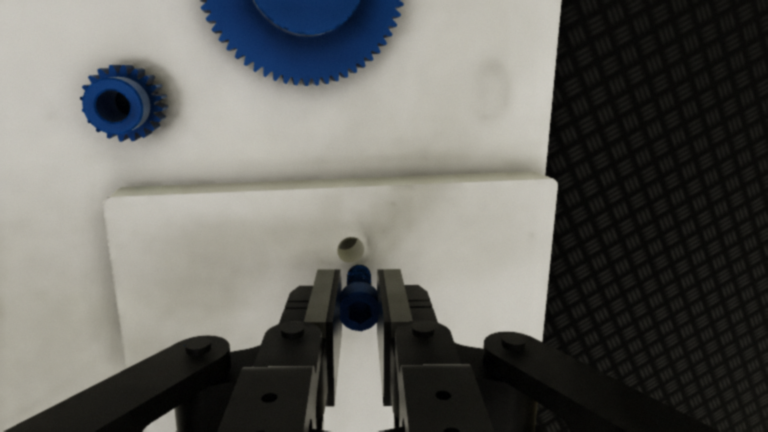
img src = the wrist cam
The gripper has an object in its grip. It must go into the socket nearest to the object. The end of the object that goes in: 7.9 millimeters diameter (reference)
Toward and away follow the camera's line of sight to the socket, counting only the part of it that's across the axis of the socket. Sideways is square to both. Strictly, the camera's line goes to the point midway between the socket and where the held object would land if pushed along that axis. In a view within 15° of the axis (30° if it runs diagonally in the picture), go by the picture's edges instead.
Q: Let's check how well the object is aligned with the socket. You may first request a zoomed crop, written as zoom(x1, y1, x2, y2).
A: zoom(290, 220, 410, 340)
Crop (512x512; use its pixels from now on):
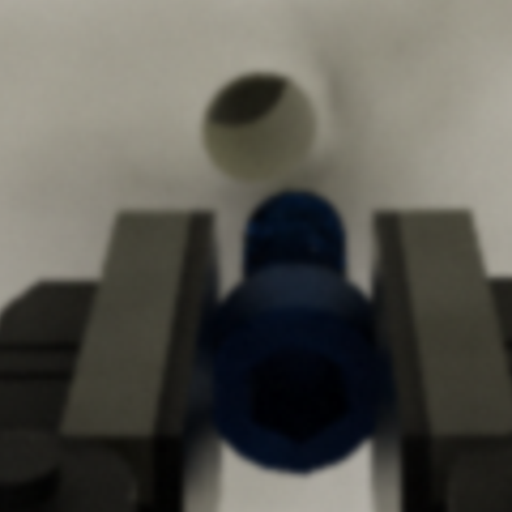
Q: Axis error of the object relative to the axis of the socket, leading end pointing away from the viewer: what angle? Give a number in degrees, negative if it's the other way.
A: +4
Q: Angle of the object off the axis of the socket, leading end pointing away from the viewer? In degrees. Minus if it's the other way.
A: +4
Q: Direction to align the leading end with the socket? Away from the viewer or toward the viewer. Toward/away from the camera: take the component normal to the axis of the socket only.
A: Toward
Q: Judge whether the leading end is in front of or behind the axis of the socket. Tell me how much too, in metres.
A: Behind, 0.0079 m
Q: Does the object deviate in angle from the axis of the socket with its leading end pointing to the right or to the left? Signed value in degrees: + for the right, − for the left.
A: +9
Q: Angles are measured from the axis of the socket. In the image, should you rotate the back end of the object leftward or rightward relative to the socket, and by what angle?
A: Rightward, 9°
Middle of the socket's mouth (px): (259, 128)
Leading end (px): (294, 234)
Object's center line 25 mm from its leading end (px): (296, 374)
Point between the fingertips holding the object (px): (294, 383)
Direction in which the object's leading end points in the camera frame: [-0.05, -0.27, 0.96]
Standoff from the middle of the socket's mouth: 0.0037 m
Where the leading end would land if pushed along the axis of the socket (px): (286, 217)
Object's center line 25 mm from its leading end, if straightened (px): (357, 371)
